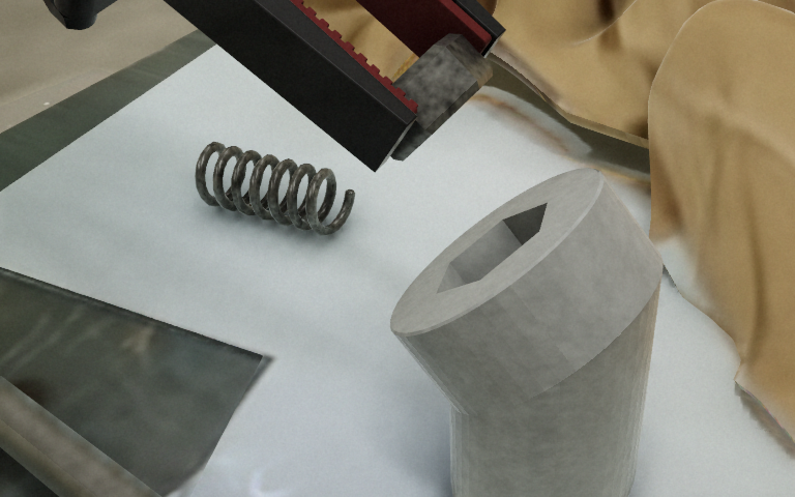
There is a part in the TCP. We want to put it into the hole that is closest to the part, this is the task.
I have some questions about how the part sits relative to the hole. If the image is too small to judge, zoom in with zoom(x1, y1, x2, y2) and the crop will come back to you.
zoom(280, 0, 660, 380)
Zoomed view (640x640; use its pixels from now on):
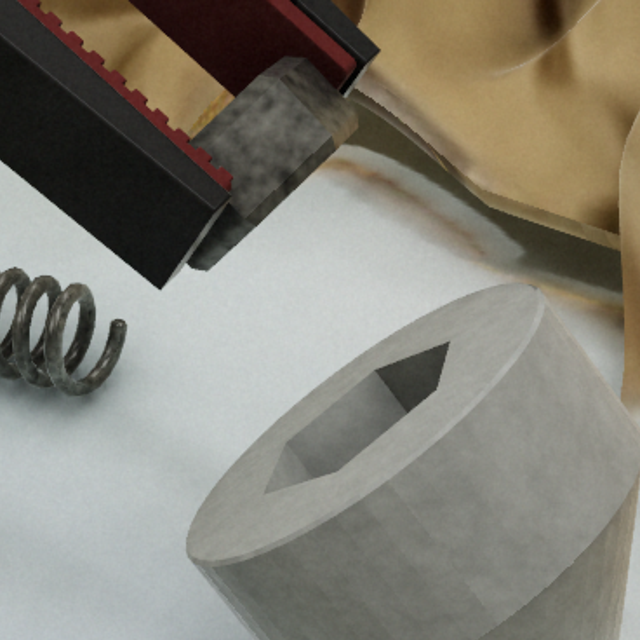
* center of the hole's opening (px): (356, 417)
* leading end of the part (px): (283, 199)
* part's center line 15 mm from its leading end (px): (215, 126)
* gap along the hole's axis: 30.0 mm
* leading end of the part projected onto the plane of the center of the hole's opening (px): (398, 352)
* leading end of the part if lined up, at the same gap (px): (233, 256)
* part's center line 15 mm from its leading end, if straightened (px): (223, 119)

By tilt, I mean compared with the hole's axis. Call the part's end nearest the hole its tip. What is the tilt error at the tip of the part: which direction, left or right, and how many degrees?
Right, 6°

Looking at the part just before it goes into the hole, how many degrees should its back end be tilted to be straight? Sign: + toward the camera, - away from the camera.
+7°

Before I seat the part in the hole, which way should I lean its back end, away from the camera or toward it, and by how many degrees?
Toward the camera, by 7 degrees.

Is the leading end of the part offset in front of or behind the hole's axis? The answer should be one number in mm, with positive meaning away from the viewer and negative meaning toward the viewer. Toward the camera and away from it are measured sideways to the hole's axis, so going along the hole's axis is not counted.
16.3

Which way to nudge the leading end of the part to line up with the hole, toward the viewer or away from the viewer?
toward

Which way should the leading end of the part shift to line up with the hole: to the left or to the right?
left
